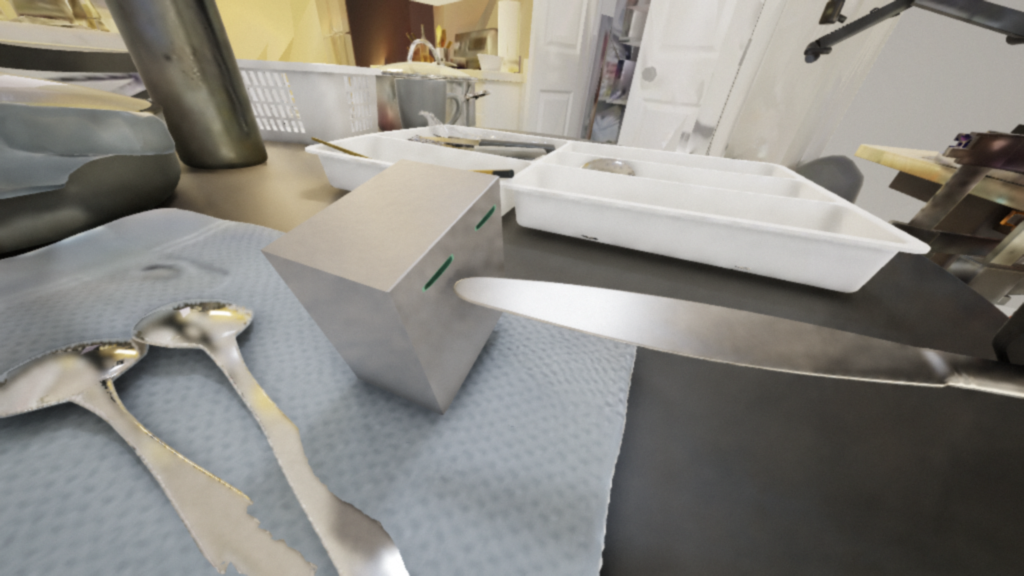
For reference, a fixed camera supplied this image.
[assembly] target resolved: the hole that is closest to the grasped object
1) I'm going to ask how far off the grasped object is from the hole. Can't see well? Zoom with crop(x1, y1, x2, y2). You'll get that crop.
crop(400, 170, 600, 370)
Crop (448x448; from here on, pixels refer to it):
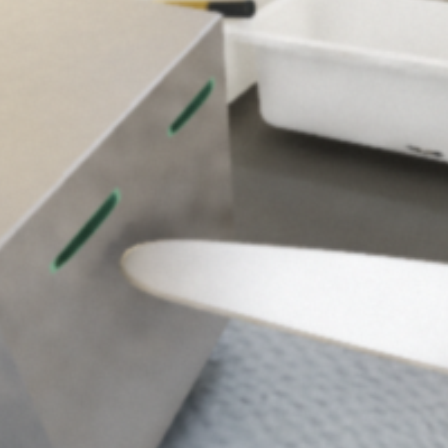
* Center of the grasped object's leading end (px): (120, 259)
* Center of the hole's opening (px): (87, 230)
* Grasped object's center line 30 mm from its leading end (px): (368, 303)
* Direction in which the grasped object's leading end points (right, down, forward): [-0.98, -0.17, 0.11]
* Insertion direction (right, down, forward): [-0.92, -0.26, 0.29]
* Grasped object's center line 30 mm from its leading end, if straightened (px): (360, 332)
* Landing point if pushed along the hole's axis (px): (102, 254)
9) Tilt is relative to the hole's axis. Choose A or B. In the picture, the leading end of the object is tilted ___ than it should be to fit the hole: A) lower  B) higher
A
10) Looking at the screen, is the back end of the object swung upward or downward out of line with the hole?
upward
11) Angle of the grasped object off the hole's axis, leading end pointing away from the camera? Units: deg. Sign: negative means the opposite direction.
-10
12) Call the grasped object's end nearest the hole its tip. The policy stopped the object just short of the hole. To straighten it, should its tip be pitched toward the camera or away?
Its tip should be pitched away from the camera.
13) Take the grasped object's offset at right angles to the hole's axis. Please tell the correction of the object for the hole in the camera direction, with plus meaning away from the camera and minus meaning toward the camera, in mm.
-5.0 mm
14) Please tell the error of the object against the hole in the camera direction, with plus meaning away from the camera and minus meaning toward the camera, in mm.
+5.0 mm
